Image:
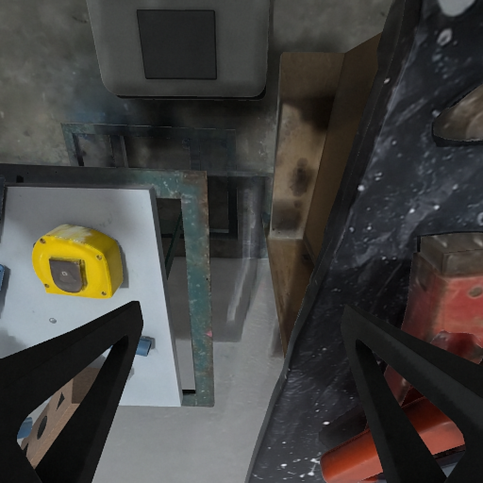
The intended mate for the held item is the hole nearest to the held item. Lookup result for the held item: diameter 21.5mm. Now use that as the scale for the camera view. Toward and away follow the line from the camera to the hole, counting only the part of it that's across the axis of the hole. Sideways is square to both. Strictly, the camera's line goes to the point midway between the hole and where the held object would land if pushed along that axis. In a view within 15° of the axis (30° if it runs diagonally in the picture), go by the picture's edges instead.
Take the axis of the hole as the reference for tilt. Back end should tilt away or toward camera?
away
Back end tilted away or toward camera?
toward
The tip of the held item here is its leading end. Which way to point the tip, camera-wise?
Toward the camera.
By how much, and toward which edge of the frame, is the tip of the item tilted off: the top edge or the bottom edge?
11° toward the top edge
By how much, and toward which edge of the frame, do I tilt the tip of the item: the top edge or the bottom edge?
11° toward the bottom edge
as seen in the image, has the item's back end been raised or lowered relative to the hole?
it's been lowered.
